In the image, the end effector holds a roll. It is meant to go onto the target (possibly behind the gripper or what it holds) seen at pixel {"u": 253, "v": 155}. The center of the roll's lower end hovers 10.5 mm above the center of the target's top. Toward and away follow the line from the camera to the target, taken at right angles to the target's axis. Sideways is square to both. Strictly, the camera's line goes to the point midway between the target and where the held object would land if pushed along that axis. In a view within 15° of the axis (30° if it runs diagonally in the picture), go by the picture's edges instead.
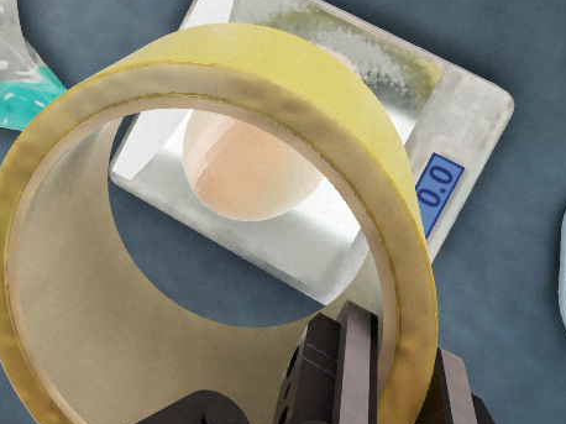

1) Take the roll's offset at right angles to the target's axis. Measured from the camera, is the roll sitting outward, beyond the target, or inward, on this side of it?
Outward

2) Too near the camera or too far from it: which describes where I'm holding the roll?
Too far from it.

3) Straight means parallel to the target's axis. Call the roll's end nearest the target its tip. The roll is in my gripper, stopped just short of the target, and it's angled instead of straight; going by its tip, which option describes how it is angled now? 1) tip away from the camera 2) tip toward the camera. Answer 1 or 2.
2

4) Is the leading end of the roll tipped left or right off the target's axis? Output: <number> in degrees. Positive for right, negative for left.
0

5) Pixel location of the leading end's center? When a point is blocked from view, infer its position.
[235, 193]

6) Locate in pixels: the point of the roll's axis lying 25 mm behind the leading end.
[216, 234]

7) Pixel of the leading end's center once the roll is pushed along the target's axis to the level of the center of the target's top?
[240, 181]

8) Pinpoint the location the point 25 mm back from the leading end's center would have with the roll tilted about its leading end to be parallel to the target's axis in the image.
[220, 226]
